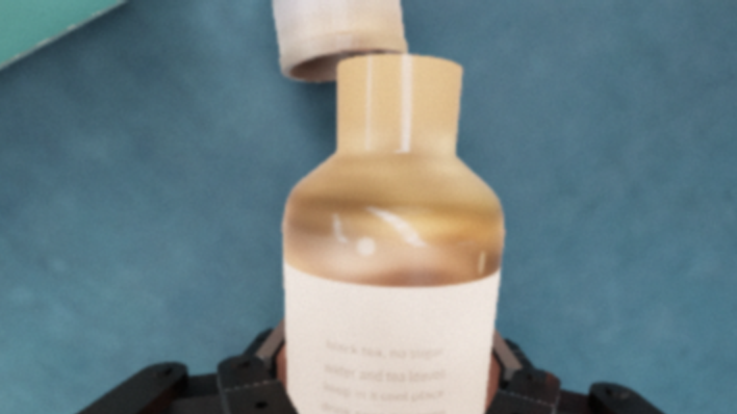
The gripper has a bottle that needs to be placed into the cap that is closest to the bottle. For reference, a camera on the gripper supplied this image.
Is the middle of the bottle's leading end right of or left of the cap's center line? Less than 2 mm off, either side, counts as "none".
Right

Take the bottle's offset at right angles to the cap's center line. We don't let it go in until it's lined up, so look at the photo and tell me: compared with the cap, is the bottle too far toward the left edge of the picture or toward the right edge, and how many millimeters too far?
Toward the right edge, 16 mm

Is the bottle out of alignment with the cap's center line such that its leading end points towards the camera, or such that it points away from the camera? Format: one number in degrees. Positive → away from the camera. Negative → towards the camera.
-1

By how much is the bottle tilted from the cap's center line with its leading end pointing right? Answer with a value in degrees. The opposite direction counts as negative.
9

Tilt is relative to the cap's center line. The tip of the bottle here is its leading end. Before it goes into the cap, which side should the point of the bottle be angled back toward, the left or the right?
It should be angled back toward the left.

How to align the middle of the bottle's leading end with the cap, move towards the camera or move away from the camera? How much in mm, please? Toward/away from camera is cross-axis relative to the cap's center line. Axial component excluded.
Can't tell exactly from this view: probably between 22 mm away and 34 mm away. I'd look again from closer, or from another side.
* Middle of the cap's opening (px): (345, 67)
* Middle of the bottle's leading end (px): (399, 69)
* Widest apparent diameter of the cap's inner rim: 113 px
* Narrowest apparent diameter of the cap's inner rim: 26 px
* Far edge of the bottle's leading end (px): (397, 79)
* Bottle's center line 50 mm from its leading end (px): (391, 246)
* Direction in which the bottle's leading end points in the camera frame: [0.04, -0.95, -0.30]
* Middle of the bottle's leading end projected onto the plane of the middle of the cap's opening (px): (396, 39)
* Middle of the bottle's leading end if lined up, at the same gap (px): (348, 91)
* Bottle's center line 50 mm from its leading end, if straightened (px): (418, 246)
